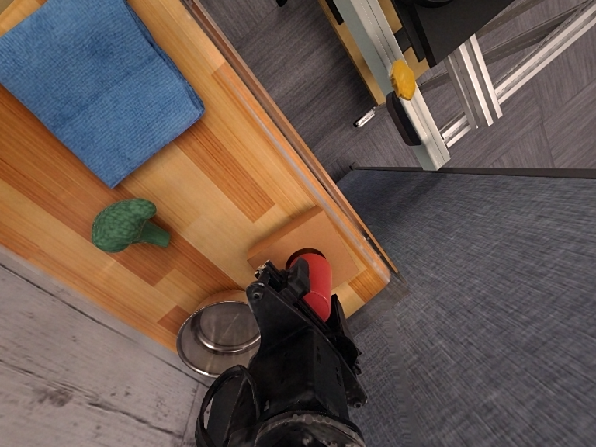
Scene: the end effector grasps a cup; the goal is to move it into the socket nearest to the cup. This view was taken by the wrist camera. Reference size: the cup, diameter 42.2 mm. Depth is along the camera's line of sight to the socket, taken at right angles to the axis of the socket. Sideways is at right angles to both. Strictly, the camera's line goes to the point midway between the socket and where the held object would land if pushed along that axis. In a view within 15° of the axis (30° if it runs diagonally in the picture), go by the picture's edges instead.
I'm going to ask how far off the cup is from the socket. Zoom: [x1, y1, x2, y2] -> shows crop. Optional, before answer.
[270, 210, 370, 310]
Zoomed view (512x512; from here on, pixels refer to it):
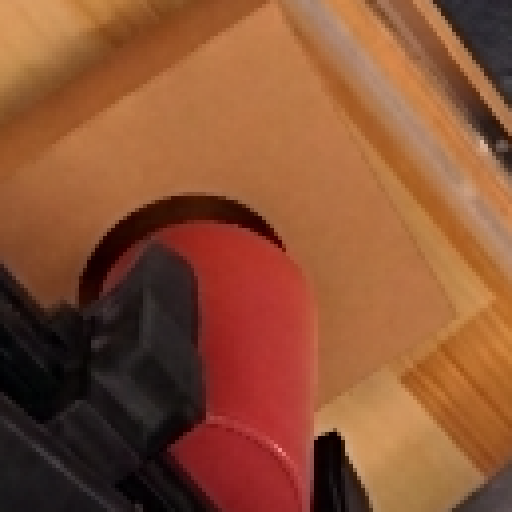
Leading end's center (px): (206,322)
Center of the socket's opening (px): (186,296)
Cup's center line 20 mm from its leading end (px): (203,382)
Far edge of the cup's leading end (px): (245,414)
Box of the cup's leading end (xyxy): [97, 220, 317, 419]
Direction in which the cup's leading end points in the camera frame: [0.09, -0.28, 0.96]
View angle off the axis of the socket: 31°
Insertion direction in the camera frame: [-0.18, -0.27, 0.95]
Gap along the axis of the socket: 6 mm
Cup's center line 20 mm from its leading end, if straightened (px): (233,381)
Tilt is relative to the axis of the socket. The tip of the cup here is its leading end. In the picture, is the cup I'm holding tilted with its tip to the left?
No
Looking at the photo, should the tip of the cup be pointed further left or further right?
It should be pointed further left.
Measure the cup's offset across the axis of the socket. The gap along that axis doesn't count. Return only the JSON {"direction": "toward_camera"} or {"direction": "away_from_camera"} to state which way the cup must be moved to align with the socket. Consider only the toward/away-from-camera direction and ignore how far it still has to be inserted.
{"direction": "toward_camera"}
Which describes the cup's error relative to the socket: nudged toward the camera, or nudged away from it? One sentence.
It's nudged away from the camera.
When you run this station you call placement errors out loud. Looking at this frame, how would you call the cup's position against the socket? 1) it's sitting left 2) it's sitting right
2
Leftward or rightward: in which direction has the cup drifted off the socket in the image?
Rightward
